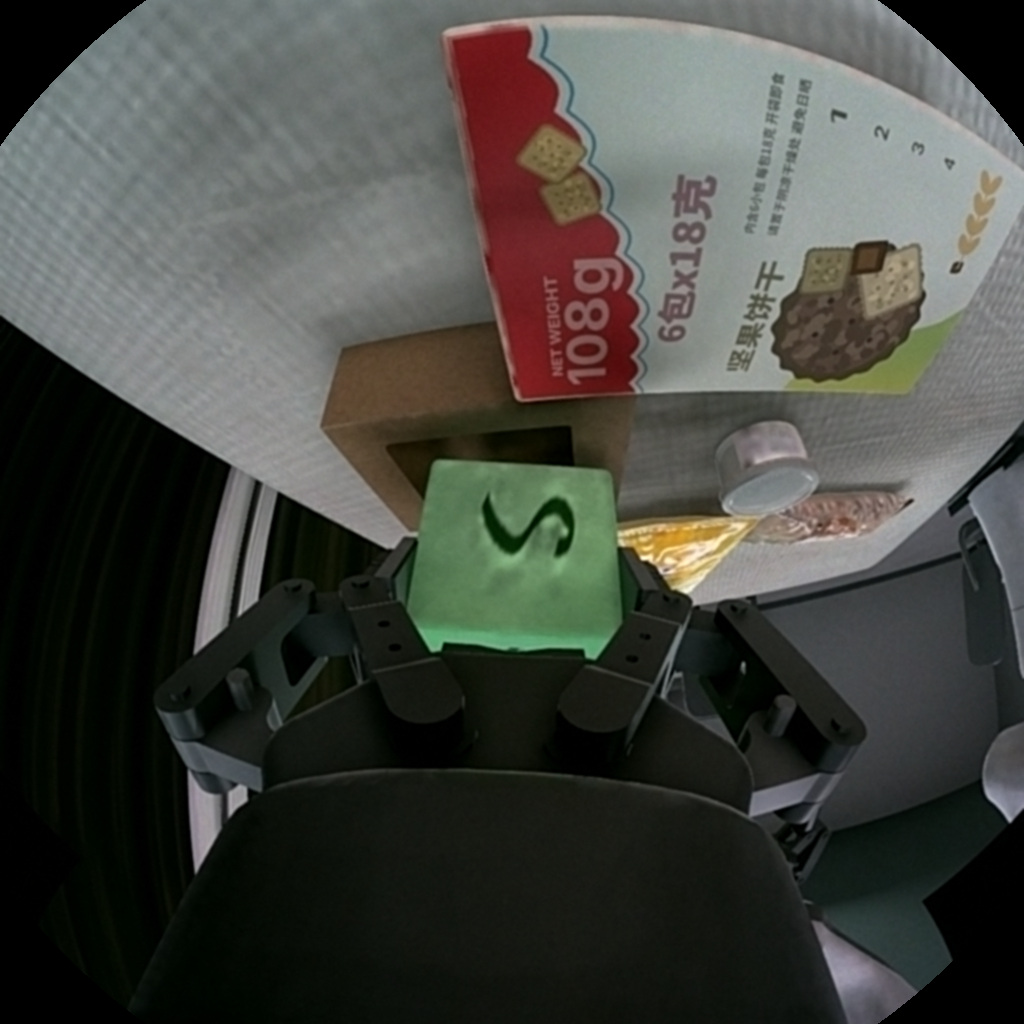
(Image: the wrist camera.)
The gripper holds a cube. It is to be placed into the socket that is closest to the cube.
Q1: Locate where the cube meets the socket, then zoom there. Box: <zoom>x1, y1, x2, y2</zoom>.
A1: <zoom>270, 370, 660, 760</zoom>
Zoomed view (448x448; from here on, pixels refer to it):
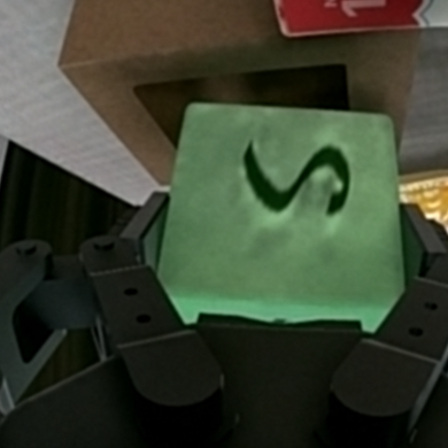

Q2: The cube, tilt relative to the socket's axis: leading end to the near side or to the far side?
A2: Far side

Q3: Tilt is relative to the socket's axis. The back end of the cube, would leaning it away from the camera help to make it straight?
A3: Yes

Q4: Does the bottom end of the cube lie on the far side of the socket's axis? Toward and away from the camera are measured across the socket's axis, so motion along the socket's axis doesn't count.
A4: Yes

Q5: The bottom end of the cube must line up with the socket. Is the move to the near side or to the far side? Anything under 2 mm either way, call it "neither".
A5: Near side

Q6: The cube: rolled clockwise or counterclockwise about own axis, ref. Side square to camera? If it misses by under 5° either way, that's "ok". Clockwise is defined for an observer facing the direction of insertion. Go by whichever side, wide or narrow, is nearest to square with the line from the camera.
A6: ok

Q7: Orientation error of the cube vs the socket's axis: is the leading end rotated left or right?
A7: Right

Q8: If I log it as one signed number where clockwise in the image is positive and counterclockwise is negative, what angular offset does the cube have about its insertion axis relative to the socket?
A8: 9°
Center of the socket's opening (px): [256, 126]
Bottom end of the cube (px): [287, 163]
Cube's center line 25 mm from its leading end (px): [284, 219]
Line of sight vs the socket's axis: 61°
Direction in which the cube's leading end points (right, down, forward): [0.05, -0.82, 0.57]
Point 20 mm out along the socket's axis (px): [256, 175]
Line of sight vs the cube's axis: 55°
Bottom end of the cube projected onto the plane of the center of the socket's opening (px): [286, 143]
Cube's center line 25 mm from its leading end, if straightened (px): [289, 223]
